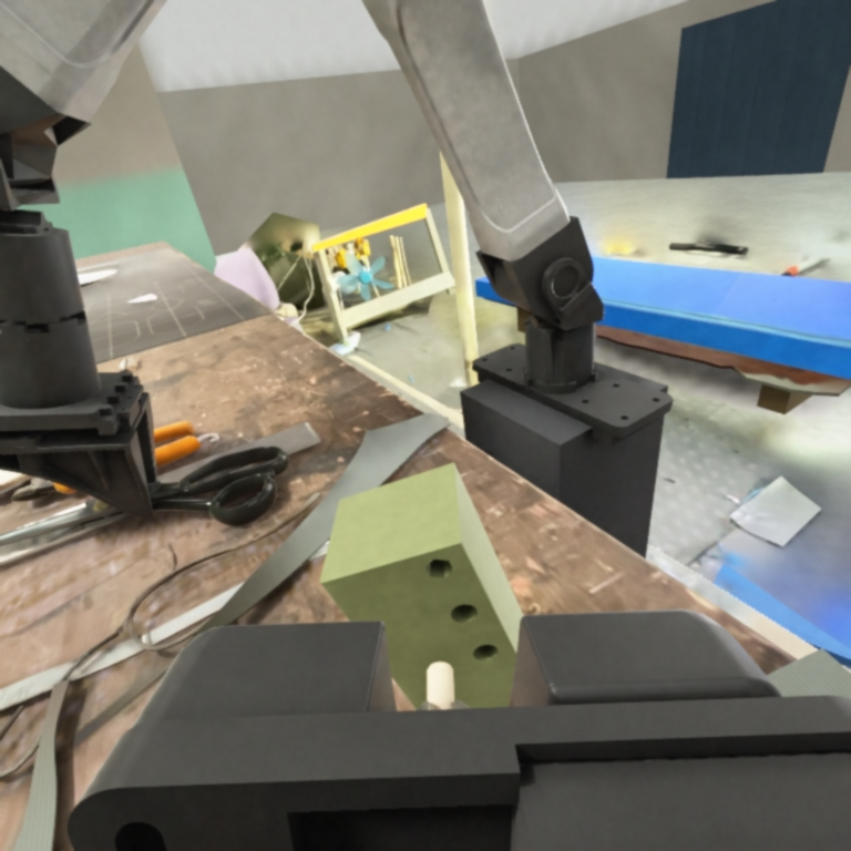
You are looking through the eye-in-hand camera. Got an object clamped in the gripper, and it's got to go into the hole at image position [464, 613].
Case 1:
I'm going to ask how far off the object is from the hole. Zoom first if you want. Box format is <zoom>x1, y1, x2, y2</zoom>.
<zoom>380, 560, 560, 740</zoom>
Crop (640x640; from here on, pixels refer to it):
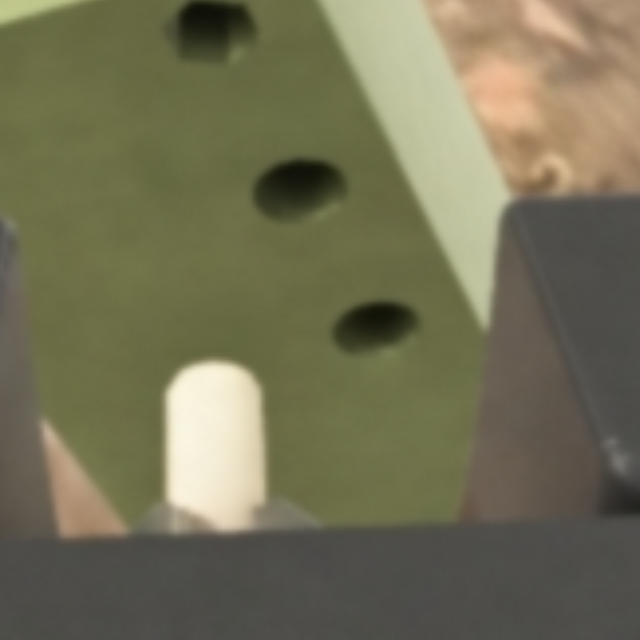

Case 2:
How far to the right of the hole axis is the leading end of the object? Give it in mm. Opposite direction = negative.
-9

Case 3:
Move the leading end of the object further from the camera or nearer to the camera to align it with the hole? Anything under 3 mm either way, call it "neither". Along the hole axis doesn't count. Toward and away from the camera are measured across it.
nearer

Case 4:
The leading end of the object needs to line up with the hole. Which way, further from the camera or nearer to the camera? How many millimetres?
nearer, 5 mm

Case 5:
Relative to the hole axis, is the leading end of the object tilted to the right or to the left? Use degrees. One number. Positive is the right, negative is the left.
1.0

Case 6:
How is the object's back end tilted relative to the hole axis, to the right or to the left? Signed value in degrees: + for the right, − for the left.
-1.0

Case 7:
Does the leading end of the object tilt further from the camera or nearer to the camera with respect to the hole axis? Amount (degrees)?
nearer, 12.5°
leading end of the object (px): (213, 374)
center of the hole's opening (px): (300, 191)
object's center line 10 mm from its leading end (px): (216, 497)
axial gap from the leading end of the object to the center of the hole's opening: 15 mm
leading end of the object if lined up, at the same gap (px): (312, 337)
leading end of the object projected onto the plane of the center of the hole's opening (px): (210, 227)
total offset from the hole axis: 10 mm
